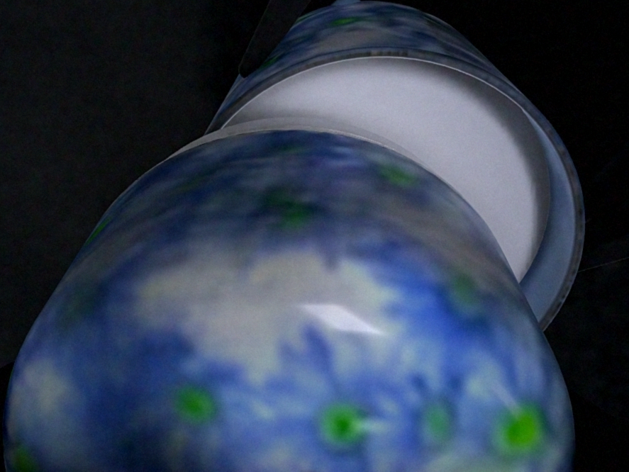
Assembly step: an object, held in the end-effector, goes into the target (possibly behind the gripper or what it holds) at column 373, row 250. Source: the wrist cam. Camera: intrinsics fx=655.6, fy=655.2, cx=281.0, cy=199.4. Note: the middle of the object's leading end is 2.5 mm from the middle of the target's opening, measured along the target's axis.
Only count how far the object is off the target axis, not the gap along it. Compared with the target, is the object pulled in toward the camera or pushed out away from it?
Pushed out
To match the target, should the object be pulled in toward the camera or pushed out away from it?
Pulled in
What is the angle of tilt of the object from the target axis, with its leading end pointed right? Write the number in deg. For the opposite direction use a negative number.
-1
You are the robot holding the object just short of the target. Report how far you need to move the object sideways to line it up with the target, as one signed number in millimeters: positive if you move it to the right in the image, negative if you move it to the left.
+17 mm
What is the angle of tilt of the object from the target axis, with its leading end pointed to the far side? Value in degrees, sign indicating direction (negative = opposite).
-1
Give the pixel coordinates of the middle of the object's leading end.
(294, 292)
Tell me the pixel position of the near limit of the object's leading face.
(287, 116)
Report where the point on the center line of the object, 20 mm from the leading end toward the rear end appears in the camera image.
(290, 350)
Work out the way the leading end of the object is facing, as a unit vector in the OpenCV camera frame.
[0.05, -0.44, 0.90]
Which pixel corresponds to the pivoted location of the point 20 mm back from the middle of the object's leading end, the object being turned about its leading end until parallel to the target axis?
(288, 349)
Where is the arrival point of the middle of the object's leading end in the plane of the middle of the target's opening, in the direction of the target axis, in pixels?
(294, 286)
